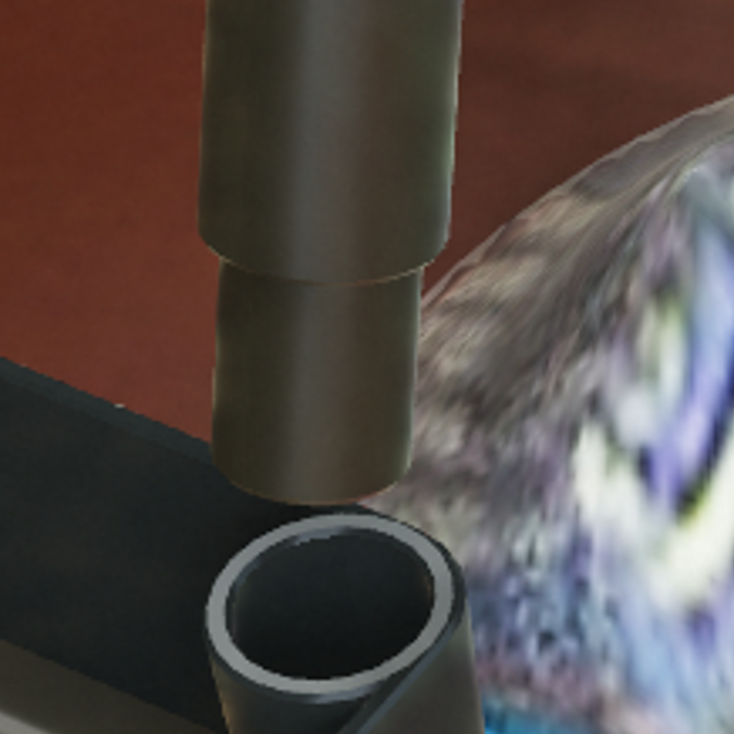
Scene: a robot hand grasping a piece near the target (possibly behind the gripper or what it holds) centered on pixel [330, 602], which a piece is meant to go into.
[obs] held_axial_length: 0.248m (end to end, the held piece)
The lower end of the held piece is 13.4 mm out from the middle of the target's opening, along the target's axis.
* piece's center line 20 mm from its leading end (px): (324, 194)
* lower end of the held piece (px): (310, 463)
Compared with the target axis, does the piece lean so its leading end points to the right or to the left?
left
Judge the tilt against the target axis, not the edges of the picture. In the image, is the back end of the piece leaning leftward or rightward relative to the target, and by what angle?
Rightward, 12.7°
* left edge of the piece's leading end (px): (209, 463)
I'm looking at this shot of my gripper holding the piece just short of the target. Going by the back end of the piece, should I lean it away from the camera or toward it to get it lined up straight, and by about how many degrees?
Toward the camera, 16.9°
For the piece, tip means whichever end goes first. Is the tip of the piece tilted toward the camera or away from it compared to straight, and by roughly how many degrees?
Toward the camera, 16.9°
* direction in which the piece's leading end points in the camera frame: [-0.07, 0.90, 0.44]
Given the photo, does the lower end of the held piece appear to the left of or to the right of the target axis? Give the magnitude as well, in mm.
1 mm right
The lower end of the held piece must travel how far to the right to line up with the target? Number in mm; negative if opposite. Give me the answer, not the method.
-1
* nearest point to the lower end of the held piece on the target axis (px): (302, 465)
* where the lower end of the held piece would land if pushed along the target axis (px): (337, 600)
